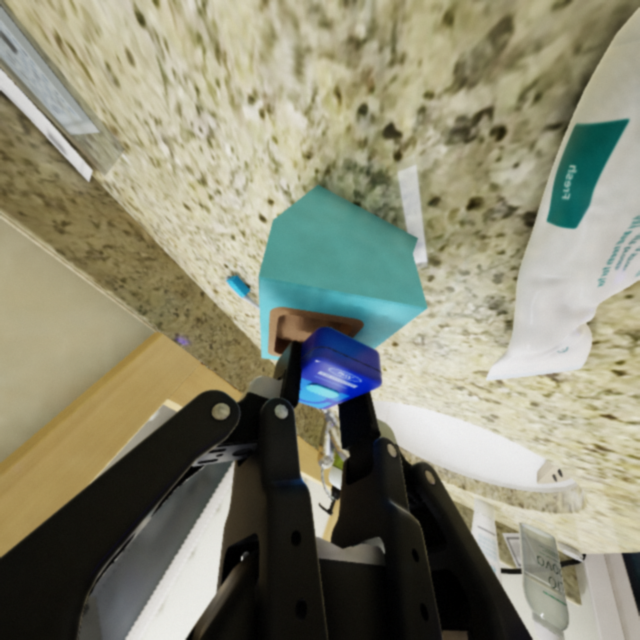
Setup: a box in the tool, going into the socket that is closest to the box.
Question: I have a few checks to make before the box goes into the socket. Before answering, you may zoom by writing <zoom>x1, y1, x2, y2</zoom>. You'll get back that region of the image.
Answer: <zoom>230, 240, 420, 430</zoom>
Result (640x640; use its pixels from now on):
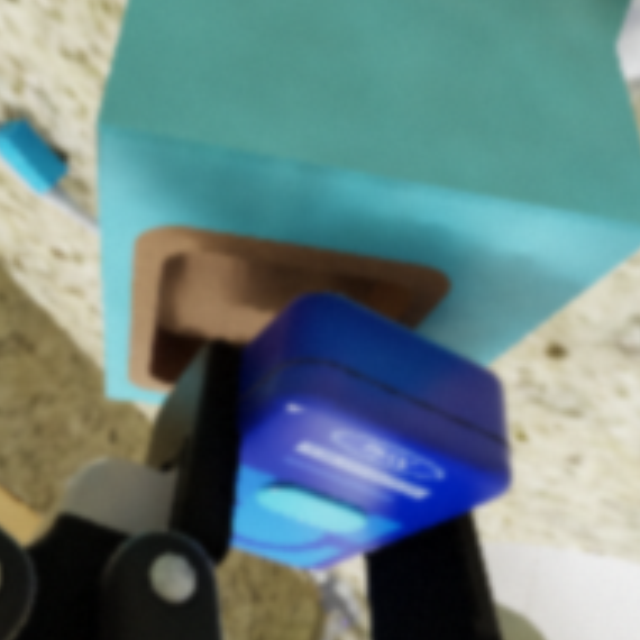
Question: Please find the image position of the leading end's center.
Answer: (320, 403)
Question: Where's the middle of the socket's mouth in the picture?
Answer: (263, 342)
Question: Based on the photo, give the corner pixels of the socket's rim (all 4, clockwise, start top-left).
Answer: (163, 245), (425, 287), (326, 403), (147, 381)
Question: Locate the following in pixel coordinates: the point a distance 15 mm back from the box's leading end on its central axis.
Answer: (310, 484)
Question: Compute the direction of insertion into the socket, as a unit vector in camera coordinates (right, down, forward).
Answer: [0.04, -0.86, 0.50]
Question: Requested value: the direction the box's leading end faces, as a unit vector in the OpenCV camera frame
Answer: [0.12, -0.74, 0.66]
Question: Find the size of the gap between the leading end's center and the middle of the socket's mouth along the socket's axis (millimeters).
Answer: 10.9 mm
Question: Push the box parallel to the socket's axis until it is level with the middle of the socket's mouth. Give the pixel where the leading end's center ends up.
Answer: (322, 345)
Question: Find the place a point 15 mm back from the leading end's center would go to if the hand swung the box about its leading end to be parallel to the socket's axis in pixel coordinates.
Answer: (317, 491)
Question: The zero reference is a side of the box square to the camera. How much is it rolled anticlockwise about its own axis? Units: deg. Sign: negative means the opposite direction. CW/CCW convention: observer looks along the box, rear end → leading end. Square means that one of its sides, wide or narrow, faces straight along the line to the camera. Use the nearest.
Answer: -29
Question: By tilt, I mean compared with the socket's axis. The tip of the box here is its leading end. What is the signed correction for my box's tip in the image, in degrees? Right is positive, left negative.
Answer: -5°
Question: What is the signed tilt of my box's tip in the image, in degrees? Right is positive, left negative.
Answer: 5°
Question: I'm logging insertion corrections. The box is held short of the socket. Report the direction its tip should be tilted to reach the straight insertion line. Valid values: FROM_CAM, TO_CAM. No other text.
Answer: TO_CAM
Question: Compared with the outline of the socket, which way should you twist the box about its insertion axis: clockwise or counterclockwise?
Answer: Twist it counterclockwise.
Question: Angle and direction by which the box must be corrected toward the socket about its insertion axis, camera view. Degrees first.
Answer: 17° counterclockwise
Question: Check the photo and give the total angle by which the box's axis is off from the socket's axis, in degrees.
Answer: 12°
